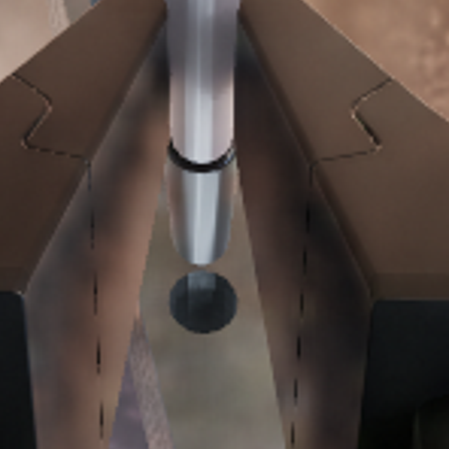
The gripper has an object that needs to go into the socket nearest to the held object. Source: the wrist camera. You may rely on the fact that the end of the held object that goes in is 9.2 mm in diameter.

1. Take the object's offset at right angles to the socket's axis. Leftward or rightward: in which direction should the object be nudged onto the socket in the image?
Rightward
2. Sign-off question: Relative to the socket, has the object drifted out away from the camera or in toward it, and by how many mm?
Out away from the camera, 5.7 mm
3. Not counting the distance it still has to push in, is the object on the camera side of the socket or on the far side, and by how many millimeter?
On the far side, 5.7 mm.
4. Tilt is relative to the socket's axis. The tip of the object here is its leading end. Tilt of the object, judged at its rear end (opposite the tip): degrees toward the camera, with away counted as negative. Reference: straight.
13°
